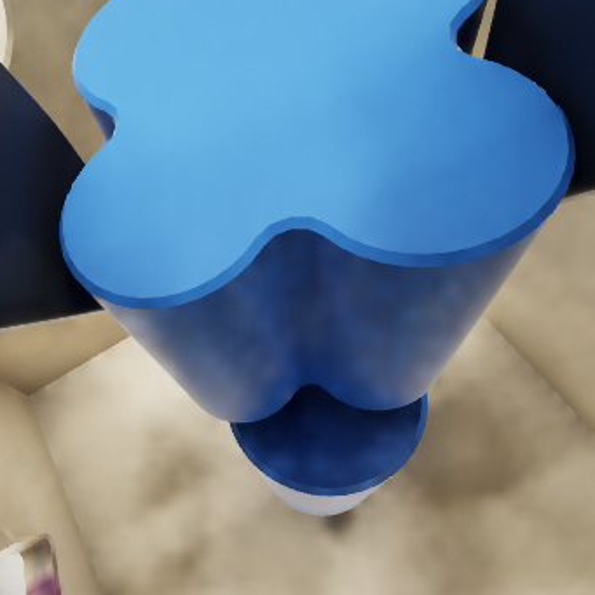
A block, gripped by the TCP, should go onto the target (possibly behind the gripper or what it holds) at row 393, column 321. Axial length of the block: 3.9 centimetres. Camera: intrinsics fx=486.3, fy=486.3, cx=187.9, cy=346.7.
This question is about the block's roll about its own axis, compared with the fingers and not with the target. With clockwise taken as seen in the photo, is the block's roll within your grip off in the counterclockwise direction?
No
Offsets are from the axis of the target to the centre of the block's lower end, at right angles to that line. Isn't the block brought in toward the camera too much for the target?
No
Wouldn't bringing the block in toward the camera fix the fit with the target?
Yes
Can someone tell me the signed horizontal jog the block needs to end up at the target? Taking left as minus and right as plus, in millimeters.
+3 mm
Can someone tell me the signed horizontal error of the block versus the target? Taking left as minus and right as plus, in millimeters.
-3 mm
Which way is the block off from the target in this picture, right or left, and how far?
Left, 3 mm
